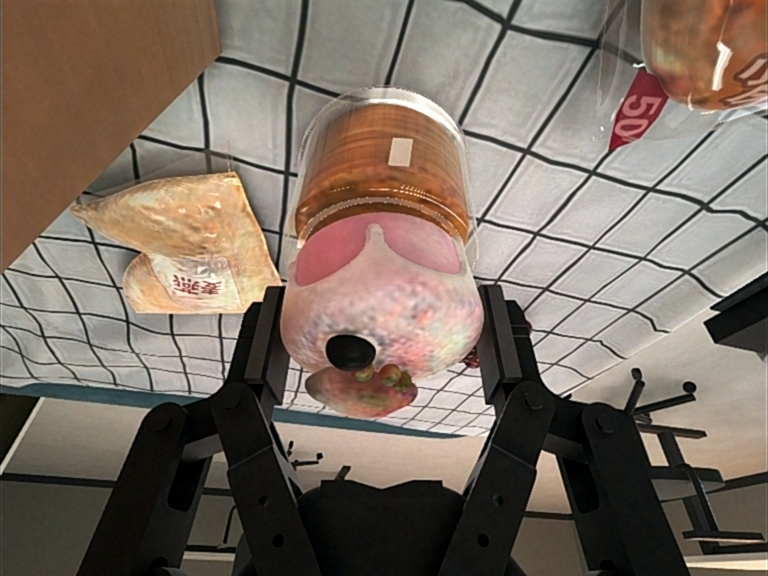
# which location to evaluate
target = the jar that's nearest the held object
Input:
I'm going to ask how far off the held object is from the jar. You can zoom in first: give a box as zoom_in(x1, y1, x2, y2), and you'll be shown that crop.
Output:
zoom_in(170, 110, 610, 550)
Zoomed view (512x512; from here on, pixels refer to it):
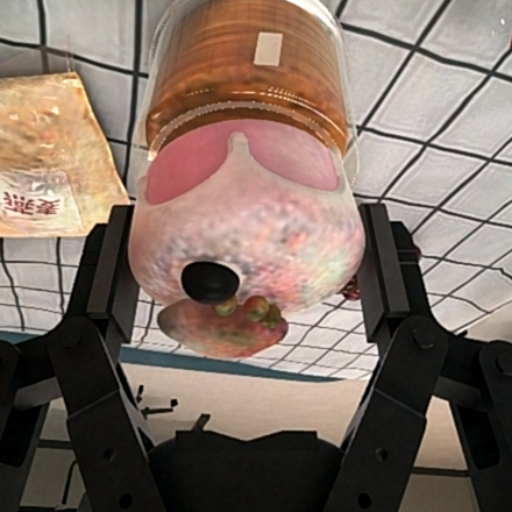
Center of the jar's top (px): (244, 178)
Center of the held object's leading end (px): (245, 184)
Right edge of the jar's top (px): (357, 183)
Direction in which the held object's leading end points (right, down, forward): [-0.07, -0.80, 0.59]
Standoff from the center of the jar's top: 6.5 mm
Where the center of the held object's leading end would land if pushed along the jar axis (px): (246, 170)
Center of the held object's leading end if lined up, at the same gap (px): (244, 192)
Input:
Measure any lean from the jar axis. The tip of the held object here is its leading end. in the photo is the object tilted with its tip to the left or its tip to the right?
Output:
left
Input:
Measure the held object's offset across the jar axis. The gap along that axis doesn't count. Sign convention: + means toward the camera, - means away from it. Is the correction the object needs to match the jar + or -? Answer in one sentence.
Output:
The correction is -.
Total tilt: 6°
